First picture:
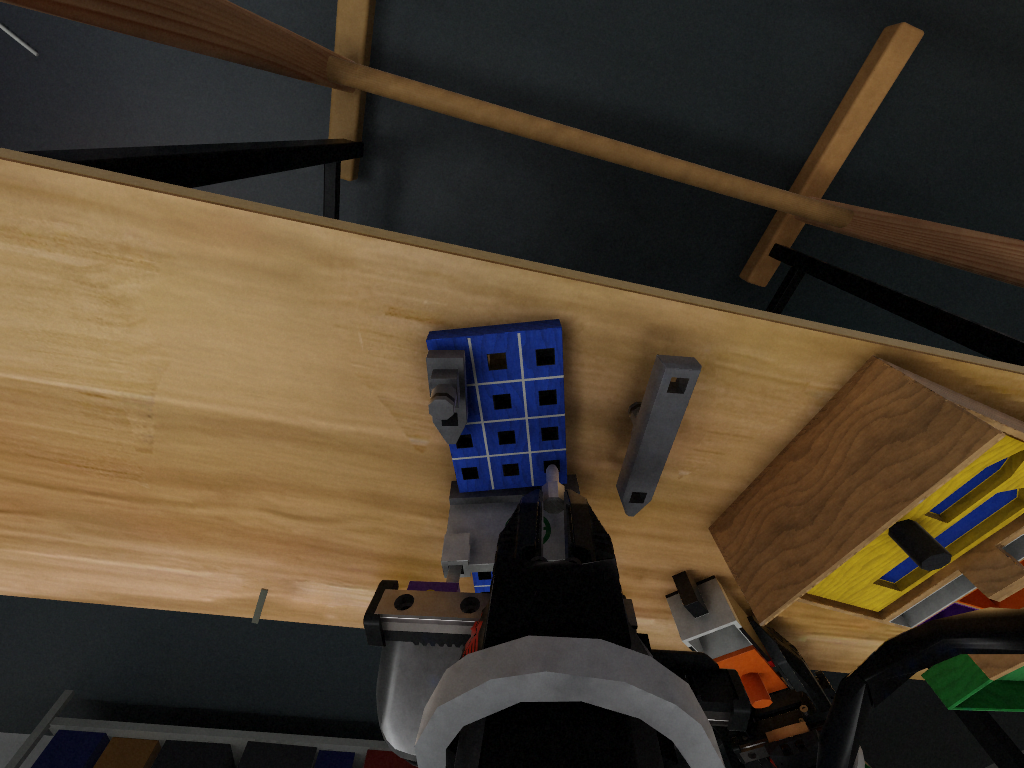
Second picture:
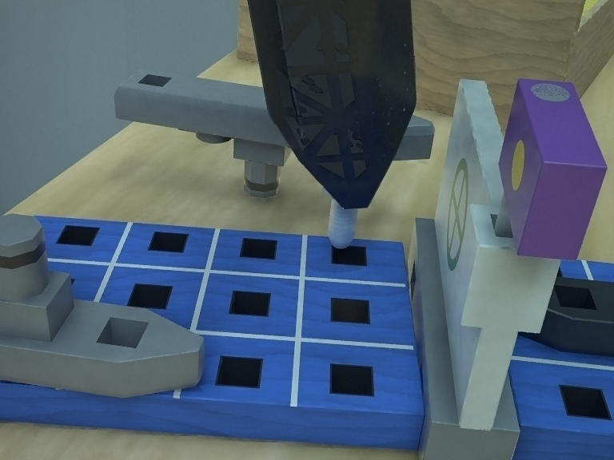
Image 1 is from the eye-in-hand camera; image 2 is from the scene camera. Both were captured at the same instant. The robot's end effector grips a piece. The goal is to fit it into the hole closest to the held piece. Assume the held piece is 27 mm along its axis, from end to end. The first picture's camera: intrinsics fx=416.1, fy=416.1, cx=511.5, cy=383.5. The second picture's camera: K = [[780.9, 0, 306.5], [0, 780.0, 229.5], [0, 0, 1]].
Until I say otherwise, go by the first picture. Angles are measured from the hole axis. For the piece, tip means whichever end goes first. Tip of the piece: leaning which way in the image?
Right
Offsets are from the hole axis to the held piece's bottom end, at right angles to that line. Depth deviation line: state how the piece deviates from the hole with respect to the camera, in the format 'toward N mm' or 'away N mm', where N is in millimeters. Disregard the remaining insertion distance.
toward 2.5 mm
